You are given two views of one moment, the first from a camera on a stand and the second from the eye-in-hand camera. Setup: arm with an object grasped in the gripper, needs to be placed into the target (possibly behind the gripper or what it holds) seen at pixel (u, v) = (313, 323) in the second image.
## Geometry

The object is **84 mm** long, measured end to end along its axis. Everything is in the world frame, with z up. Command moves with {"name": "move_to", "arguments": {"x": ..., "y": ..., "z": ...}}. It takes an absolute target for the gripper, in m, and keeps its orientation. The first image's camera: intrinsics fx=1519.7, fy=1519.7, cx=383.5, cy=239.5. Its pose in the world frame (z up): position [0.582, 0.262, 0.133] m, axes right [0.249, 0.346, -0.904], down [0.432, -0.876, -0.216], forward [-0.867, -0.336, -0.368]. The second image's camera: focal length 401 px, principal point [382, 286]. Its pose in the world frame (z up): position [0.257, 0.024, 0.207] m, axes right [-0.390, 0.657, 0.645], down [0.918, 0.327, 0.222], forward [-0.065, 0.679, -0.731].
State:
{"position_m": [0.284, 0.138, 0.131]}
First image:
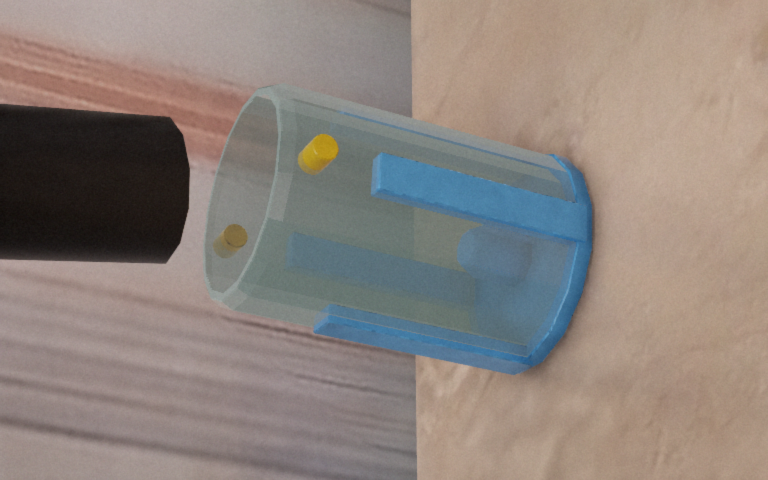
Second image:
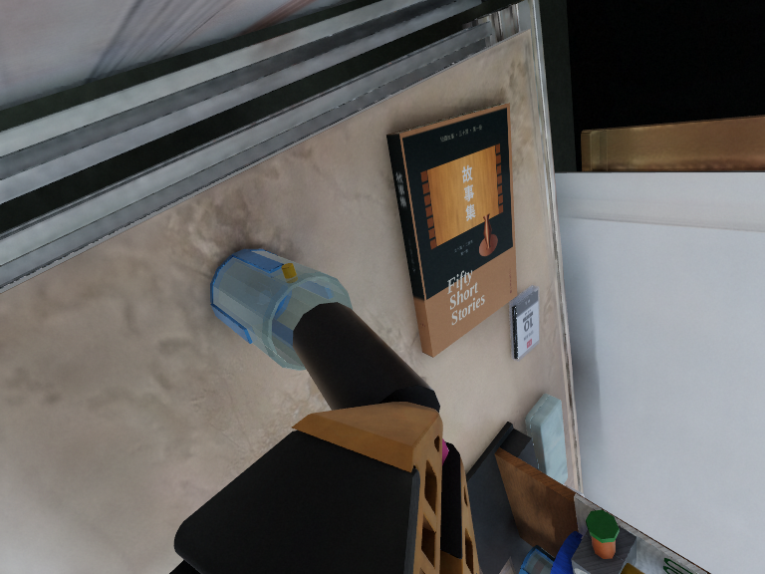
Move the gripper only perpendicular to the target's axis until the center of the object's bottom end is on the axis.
{"name": "move_to", "arguments": {"x": 0.283, "y": 0.142, "z": 0.131}}

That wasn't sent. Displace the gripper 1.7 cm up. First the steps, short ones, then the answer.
Now at [0.284, 0.138, 0.131]
Move by [0.000, 0.000, 0.017]
x: 0.284 + 0.000 = 0.284
y: 0.138 + 0.000 = 0.138
z: 0.131 + 0.017 = 0.148
=> {"name": "move_to", "arguments": {"x": 0.284, "y": 0.138, "z": 0.148}}
